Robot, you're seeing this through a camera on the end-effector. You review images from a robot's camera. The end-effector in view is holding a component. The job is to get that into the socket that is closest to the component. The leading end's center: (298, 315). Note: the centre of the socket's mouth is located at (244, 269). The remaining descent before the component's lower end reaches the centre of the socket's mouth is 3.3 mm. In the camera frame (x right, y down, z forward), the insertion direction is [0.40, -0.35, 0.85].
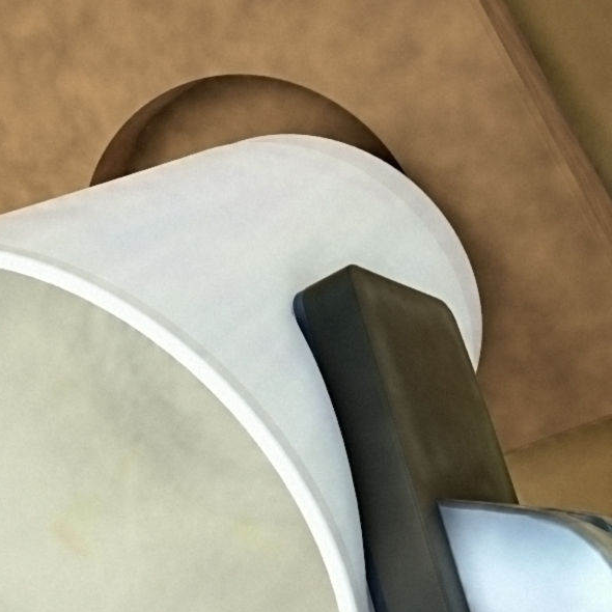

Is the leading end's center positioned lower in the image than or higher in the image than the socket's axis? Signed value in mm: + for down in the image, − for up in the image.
+5.9
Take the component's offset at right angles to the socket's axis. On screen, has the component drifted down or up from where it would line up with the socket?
Down
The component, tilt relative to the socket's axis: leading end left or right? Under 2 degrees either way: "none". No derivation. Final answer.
none
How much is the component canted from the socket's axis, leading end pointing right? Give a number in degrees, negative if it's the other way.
+1
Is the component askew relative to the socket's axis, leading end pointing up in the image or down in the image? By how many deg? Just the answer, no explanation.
up, 1 degree
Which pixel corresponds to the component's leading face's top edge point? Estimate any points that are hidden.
(303, 133)
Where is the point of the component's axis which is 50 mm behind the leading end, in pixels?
(168, 442)
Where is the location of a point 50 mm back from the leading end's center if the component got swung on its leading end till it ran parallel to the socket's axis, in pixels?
(173, 437)
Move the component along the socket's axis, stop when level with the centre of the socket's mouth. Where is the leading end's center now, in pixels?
(304, 309)
